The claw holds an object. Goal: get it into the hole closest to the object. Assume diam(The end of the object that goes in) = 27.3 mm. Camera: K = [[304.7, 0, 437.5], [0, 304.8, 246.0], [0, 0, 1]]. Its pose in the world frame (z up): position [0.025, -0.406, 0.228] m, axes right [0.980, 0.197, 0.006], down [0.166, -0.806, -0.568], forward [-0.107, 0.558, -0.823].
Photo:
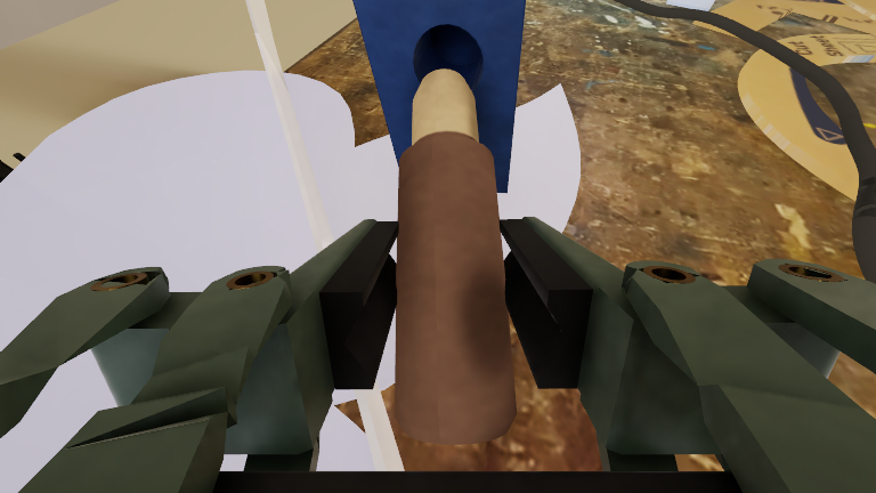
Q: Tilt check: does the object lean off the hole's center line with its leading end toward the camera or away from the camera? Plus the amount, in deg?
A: toward, 14°
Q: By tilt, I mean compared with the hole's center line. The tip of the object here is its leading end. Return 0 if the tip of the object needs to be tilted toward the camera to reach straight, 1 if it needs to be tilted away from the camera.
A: 1
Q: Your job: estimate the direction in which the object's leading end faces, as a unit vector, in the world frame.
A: [-0.21, 0.92, 0.32]
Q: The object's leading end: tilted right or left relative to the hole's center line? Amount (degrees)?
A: left, 18°
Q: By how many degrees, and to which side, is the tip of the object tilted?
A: 18° to the left
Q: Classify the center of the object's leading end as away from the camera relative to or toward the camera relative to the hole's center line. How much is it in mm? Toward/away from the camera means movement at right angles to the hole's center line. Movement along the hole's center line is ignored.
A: away, 3 mm
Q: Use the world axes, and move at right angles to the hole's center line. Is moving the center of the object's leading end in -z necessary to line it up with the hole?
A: no
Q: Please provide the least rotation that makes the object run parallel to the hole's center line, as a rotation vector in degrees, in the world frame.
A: [-19, 0, -13]
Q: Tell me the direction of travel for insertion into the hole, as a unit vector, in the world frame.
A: [0.00, 1.00, 0.00]
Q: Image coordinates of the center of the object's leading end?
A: [443, 85]
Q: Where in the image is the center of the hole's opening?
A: [447, 65]
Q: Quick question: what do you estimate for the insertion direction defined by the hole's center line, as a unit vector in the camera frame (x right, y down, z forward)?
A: [0.20, -0.81, 0.56]
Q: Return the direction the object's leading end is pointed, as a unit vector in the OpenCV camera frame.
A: [-0.03, -0.96, 0.27]
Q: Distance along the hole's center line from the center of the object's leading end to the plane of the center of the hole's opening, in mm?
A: 9 mm
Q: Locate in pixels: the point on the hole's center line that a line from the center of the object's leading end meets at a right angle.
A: [443, 76]
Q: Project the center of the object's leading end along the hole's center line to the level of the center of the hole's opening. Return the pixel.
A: [447, 75]
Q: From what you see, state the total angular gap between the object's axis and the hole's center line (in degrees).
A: 23°
